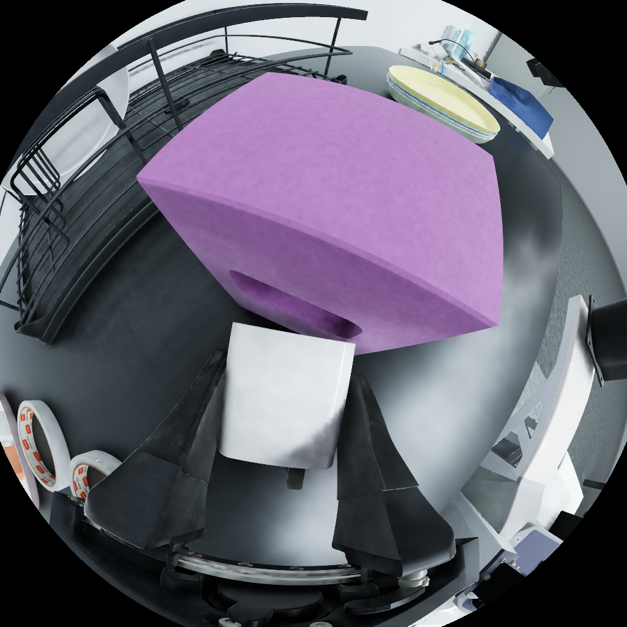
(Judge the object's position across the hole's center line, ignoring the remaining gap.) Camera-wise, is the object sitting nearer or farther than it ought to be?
farther

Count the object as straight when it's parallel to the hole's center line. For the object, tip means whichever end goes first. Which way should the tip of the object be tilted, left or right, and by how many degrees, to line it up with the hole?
Right, 15 degrees

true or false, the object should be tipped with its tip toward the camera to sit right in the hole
false

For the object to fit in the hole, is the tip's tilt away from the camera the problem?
No

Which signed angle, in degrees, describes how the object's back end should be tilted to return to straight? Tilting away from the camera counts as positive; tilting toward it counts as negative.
-6°

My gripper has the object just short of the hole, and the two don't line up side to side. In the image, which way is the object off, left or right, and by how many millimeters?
Right, 4.0 mm

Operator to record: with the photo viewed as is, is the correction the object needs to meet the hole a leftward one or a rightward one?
Leftward

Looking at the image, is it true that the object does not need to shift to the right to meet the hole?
Yes
